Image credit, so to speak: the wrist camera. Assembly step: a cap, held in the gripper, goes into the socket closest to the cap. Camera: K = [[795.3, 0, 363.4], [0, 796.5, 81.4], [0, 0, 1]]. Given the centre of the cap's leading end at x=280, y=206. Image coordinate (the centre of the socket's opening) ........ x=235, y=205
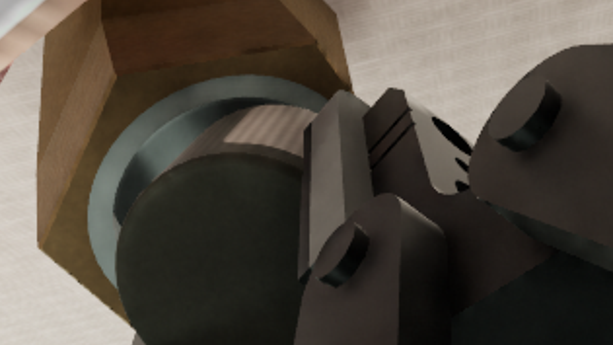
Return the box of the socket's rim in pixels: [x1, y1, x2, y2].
[112, 96, 346, 303]
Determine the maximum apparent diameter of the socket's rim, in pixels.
242 px
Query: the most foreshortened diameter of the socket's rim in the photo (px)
197 px
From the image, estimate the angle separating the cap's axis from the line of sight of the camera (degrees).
25 deg
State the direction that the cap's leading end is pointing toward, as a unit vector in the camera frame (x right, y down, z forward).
[0.10, -0.23, 0.97]
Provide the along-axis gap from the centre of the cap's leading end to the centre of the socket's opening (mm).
7 mm
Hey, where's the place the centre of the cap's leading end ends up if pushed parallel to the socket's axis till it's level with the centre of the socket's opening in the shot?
x=267, y=182
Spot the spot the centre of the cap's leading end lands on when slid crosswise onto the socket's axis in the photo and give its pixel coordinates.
x=247, y=231
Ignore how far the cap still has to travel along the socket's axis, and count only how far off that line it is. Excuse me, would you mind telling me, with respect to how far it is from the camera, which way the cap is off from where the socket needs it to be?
Too near the camera
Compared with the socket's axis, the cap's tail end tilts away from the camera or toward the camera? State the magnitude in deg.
Toward, 20 deg
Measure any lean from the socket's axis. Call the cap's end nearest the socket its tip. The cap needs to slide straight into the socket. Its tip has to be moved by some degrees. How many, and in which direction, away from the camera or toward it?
20 degrees, toward the camera.
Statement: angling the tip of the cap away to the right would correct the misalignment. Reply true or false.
false
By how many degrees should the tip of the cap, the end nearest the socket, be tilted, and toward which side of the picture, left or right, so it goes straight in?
22° to the left
